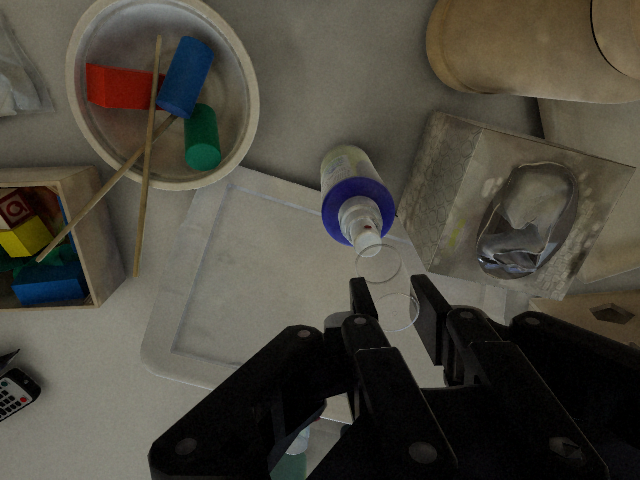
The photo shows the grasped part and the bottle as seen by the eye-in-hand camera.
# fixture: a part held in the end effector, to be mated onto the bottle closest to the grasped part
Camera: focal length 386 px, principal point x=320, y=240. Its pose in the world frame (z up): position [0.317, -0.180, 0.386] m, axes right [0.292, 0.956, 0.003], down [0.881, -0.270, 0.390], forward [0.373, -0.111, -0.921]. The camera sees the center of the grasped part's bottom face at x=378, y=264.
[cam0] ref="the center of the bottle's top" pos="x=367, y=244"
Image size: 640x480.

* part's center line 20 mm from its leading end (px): x=386, y=288
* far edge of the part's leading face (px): x=383, y=282
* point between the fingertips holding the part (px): x=387, y=294
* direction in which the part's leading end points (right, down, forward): [-0.04, -0.48, 0.88]
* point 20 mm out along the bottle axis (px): x=372, y=260
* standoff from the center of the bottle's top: 30 mm
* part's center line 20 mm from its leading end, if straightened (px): x=384, y=284
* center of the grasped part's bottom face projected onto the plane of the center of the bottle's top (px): x=370, y=240
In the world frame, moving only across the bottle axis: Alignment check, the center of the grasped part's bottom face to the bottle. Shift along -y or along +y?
-y
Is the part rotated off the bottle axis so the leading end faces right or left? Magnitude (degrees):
0 degrees
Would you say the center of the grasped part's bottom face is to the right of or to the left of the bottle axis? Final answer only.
right
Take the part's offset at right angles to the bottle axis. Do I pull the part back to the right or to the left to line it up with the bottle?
left
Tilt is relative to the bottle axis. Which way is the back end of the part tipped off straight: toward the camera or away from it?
The back end is tipped away from the camera.
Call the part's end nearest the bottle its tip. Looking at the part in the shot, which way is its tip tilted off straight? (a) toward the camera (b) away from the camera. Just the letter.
a
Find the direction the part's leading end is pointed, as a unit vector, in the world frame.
[-0.11, -0.01, -0.99]
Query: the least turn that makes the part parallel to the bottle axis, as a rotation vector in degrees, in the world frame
[0, -6, 0]
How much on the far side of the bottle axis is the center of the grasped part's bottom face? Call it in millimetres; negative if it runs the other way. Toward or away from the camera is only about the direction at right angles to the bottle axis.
-2
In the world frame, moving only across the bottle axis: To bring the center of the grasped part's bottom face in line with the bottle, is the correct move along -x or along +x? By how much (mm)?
2 mm +x
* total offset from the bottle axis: 3 mm
